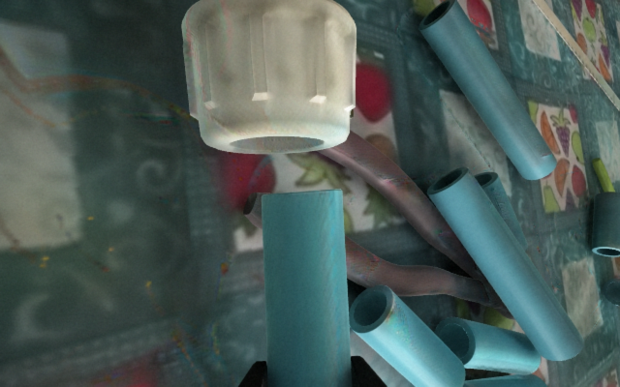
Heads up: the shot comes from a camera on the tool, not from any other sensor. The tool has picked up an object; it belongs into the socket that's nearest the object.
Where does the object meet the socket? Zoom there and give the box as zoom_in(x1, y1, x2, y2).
zoom_in(20, 7, 400, 387)
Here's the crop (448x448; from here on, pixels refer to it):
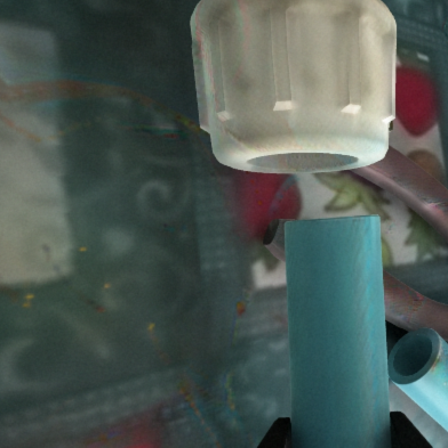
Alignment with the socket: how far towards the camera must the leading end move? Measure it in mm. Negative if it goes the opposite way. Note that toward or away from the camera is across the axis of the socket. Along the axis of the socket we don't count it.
7.0
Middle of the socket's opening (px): [303, 162]
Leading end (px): [331, 216]
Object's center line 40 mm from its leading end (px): [339, 401]
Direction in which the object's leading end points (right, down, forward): [-0.04, -1.00, 0.05]
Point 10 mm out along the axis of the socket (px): [305, 211]
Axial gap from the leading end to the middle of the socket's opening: 10.9 mm
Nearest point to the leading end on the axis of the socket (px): [305, 215]
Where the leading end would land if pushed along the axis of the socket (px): [329, 166]
